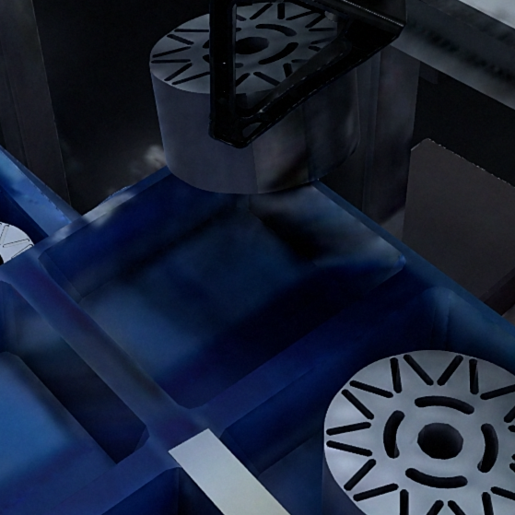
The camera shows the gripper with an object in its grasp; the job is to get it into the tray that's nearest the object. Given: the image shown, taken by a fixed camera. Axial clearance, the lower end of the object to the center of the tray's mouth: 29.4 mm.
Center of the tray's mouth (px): (216, 259)
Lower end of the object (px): (261, 142)
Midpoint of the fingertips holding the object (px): (236, 88)
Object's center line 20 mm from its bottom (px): (255, 95)
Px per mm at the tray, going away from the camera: 1.9
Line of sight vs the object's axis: 61 degrees
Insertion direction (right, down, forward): [0.14, 0.64, 0.75]
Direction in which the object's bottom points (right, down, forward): [0.19, 0.80, 0.57]
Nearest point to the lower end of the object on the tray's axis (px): (213, 206)
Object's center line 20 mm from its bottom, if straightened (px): (260, 102)
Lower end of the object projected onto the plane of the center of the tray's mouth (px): (262, 196)
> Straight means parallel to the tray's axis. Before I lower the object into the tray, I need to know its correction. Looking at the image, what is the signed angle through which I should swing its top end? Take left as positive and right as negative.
-4°
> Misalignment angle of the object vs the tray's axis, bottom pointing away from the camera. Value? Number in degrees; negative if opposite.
-13
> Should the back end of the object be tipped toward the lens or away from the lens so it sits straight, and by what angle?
Toward the lens, 13°
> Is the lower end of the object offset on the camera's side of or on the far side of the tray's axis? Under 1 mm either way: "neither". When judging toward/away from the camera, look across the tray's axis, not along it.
Far side
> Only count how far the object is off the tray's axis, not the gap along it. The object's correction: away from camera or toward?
Toward the camera.
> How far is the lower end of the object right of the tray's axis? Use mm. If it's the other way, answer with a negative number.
18.9
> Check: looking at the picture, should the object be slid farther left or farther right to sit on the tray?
Farther left
